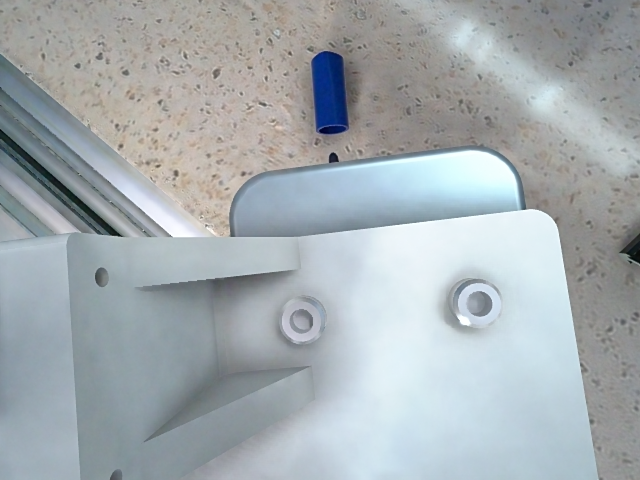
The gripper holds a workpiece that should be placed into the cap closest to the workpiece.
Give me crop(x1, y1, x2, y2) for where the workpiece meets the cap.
crop(300, 100, 400, 200)
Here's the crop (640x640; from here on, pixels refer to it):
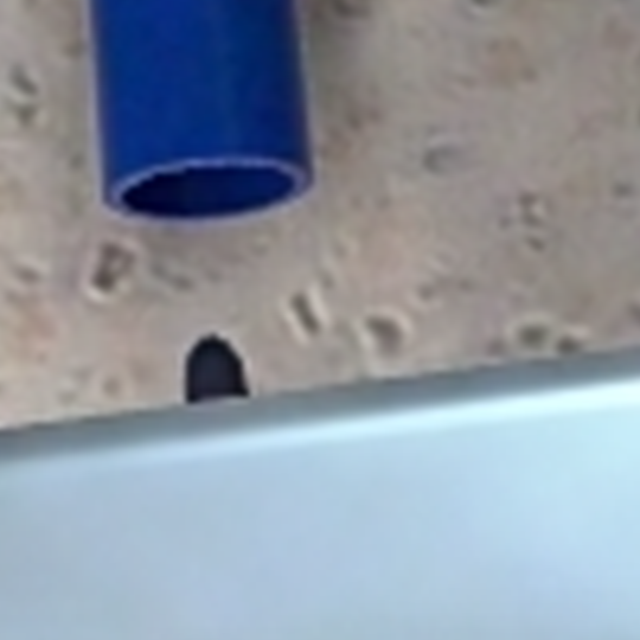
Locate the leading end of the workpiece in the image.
[210, 335]
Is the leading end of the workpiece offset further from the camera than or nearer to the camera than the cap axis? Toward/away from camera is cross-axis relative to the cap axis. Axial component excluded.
nearer
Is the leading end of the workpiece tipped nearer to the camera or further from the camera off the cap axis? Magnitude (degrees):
further, 2°
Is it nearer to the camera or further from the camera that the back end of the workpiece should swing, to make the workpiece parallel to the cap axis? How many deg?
further, 2°
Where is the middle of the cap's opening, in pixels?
[208, 191]
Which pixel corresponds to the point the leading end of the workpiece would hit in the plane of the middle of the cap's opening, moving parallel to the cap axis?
[196, 157]
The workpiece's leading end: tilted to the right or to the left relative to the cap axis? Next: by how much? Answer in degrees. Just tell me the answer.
left, 1°
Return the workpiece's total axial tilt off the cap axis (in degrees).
3°
